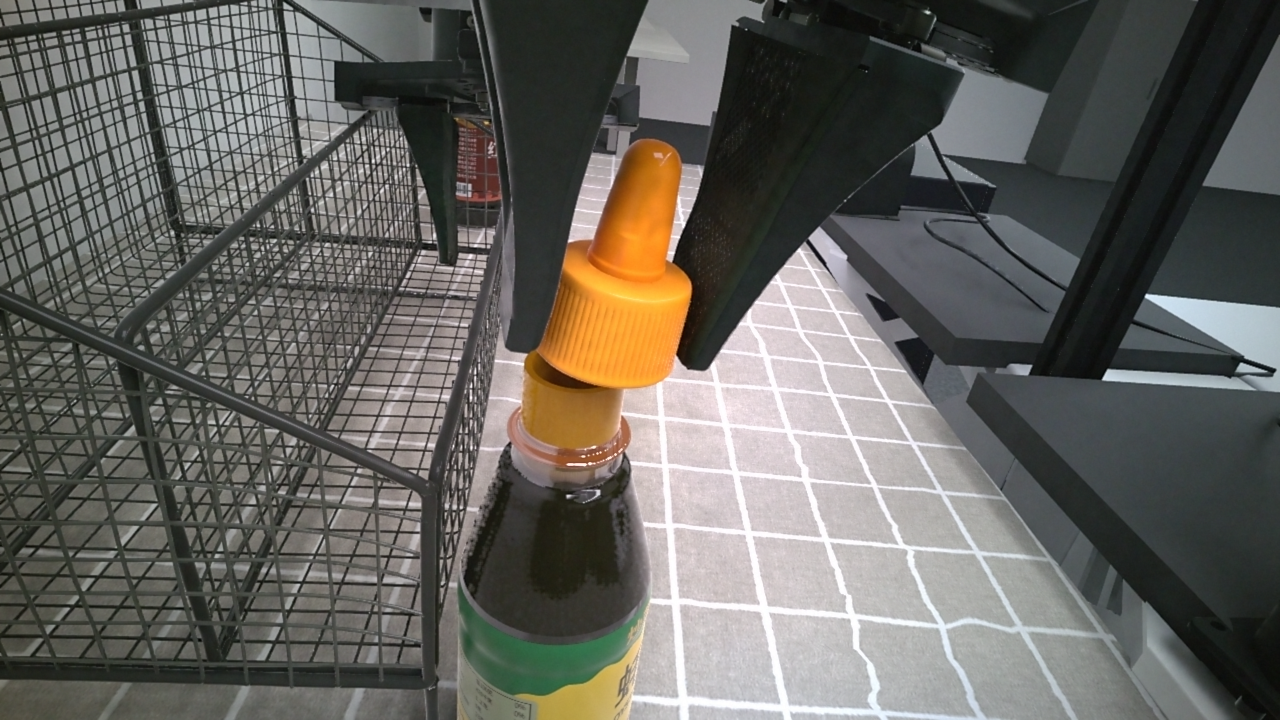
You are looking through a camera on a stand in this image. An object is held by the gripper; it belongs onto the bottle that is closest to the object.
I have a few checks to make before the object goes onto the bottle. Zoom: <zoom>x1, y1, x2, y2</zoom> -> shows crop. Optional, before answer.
<zoom>390, 50, 870, 530</zoom>
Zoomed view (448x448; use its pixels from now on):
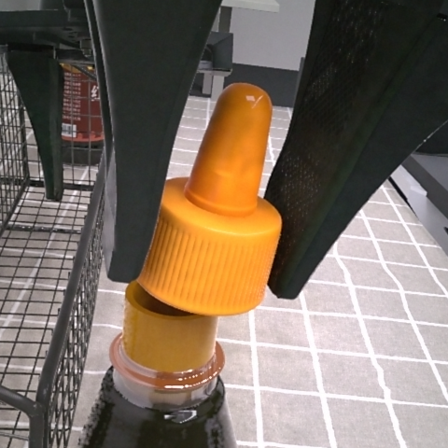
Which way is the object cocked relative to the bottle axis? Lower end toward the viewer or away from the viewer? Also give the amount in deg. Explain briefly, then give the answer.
Lower end at (198, 279)
30 mm back along its center line: (230, 159)
If it were straight, that would be at (213, 156)
The difference has a component of 0.3 px toward the viewer
At about 1.49 px/mm, that's 0.3 / 1.49 = 0.2 mm
Its back end leans asin(0.2 / 30) = 0° that way
Answer: 0 degrees
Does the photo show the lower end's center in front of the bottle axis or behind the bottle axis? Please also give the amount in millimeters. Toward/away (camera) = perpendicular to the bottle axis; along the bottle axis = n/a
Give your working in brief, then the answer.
Lower end at (198, 279), bottle at (173, 294)
Gap along the axis ≈ 12.5 mm
Pushed straight on, it lands at (193, 323)
Its miss has a component of 27.1 px toward the viewer
Scale that way ≈ 2.05 px/mm
Offset = 27.1 / 2.05 = 13.2 mm
Answer: in front, 13.2 mm
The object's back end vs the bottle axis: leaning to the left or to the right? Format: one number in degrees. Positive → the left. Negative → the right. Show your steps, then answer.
Lower end at (198, 279)
30 mm back along its center line: (230, 159)
If it were straight, that would be at (213, 156)
The difference has a component of 17.2 px to the right
At about 4.68 px/mm, that's 17.2 / 4.68 = 3.7 mm
Its back end leans asin(3.7 / 30) = 7° that way, so its lower end points to the left
Answer: -7
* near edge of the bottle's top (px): (170, 320)
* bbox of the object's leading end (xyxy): [131, 245, 264, 317]
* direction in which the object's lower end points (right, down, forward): [-0.25, 0.84, 0.48]
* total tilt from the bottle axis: 7 degrees
